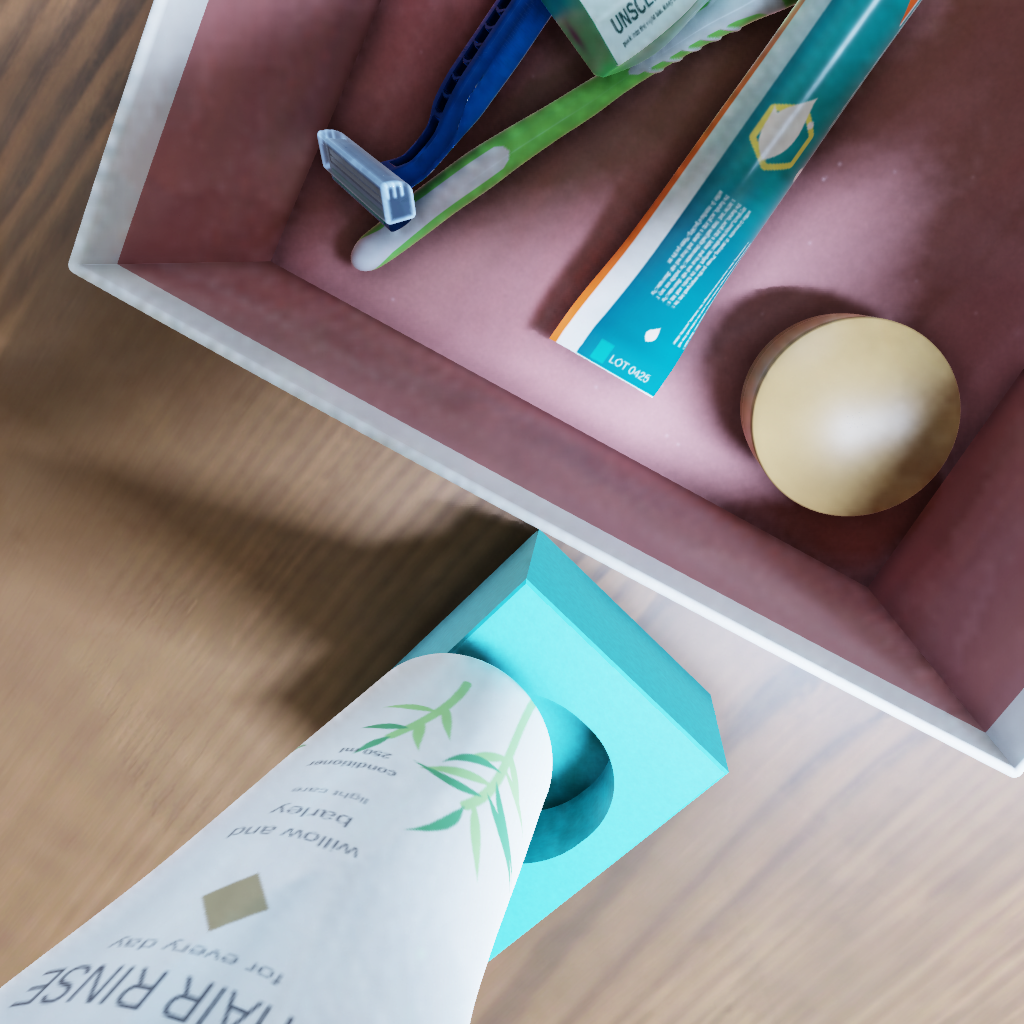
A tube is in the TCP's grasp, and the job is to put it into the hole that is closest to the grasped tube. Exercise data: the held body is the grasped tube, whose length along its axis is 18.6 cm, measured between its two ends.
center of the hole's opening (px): (510, 779)
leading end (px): (454, 748)
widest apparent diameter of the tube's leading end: 204 px
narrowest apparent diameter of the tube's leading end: 179 px
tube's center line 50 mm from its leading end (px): (371, 855)
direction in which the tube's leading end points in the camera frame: [0.25, -0.15, 0.96]
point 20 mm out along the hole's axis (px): (501, 827)
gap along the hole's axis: 9 mm
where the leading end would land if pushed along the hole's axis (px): (461, 729)

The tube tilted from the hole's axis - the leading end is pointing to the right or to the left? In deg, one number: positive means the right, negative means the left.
10.0

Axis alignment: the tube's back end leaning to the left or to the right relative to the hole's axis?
left

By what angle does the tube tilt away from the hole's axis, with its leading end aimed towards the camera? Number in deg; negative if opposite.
-4.8

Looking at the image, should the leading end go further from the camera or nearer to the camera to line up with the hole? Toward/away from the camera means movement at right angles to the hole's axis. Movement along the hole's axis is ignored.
further

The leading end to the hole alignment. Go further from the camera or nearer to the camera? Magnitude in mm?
further, 11 mm
